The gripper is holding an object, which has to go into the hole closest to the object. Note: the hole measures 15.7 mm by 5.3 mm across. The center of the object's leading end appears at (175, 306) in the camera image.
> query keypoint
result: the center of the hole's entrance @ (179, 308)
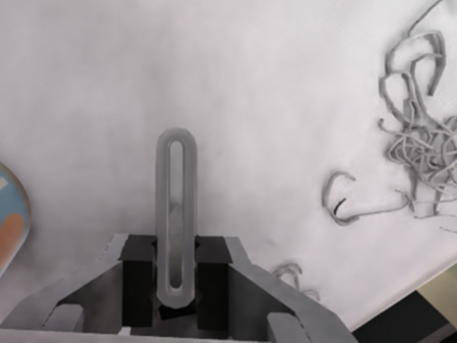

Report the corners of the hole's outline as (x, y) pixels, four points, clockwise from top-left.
(158, 305), (200, 296), (202, 312), (157, 321)
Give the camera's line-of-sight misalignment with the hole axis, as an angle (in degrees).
40
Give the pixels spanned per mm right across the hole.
3.0
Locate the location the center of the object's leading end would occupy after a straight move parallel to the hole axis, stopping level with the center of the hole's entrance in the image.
(178, 313)
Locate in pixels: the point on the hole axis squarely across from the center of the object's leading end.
(176, 301)
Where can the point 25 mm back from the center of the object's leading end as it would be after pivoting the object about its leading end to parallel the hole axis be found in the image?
(154, 244)
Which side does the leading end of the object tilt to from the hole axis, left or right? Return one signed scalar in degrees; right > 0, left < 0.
-19
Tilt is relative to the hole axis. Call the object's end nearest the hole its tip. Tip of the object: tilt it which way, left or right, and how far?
19° to the right
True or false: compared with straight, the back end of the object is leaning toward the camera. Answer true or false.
false
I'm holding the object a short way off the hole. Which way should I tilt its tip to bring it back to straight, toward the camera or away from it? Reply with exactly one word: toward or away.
away
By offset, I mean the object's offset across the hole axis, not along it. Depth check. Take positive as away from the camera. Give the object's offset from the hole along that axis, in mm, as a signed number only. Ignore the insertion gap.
-1.3
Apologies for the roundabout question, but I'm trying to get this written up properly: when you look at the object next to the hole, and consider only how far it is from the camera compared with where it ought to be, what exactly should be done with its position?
Move it farther from the camera
